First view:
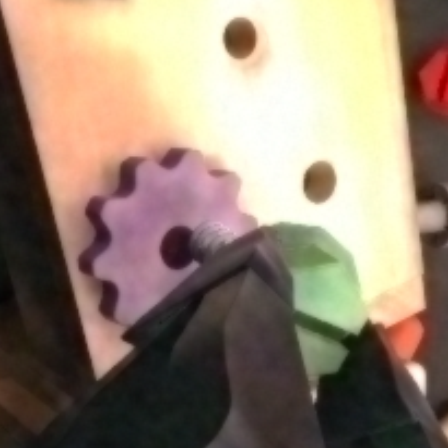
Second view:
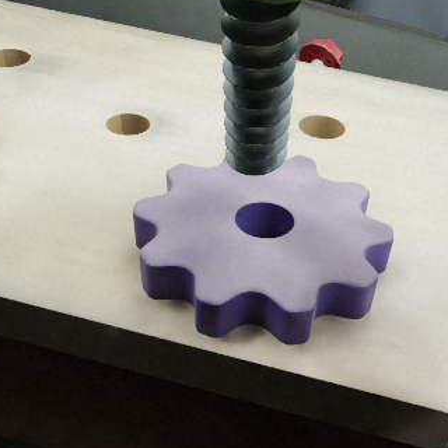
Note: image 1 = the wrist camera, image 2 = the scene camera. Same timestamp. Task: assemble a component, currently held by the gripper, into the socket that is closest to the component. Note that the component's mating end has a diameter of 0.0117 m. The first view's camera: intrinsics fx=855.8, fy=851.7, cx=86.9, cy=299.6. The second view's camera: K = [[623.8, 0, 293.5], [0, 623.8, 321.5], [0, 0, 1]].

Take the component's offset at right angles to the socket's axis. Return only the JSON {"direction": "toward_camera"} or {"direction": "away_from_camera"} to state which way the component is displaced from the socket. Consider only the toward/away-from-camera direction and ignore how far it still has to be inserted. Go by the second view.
{"direction": "away_from_camera"}
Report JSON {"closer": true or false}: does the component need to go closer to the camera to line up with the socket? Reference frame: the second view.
{"closer": true}
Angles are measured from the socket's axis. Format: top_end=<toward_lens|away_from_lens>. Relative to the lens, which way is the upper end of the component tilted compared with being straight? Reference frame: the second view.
top_end=toward_lens
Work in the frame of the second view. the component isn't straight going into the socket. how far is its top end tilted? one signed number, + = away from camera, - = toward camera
-17°
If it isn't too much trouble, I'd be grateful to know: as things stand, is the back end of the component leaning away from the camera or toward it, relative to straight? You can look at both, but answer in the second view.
Toward
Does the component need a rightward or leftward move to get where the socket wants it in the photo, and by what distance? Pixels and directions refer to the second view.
Rightward, 3.1 mm
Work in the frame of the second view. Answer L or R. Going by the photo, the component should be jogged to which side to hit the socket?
R
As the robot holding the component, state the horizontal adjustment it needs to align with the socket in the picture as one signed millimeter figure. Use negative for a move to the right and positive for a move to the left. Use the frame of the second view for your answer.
-3.1 mm
